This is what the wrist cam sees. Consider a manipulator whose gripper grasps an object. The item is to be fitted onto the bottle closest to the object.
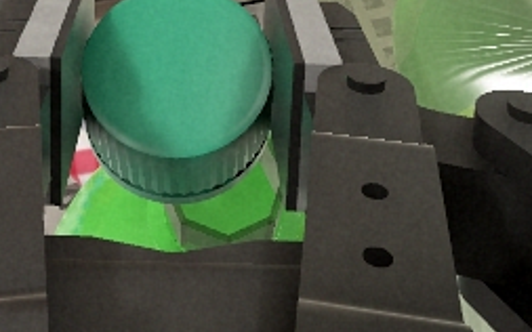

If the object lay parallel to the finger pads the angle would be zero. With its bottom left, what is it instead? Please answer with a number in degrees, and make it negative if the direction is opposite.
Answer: -2
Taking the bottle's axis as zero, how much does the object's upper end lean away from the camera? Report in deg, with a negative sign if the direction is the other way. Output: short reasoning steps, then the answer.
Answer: If it were straight, the object would be seen about 27° from end-on
It's seen about 25° from end-on
Its upper end leans 27 - 25 = 2° closer to the camera, so its bottom points farther from the camera
Answer: -2
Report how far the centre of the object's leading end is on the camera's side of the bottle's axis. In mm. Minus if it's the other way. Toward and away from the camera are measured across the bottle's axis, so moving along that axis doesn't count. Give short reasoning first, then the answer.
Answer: Bottom at [178, 109], bottle at [226, 175]
Gap along the axis ≈ 37.2 mm
Pushed straight on, it lands at [179, 198]
Its miss has a component of 24.6 px closer to the camera
Scale that way ≈ 4.96 px/mm
Offset = 24.6 / 4.96 = 5.0 mm
Answer: +5.0
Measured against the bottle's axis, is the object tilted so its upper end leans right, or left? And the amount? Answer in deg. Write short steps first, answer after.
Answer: Bottom at [178, 109]
10 mm back along its center line: [177, 81]
If it were straight, that would be at [178, 80]
The difference has a component of 0.4 px left
At about 6.22 px/mm, that's 0.4 / 6.22 = 0.1 mm
Its upper end leans asin(0.1 / 10) = 1° that way, so its bottom points right
Answer: left, 1 deg
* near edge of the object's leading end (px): [173, 204]
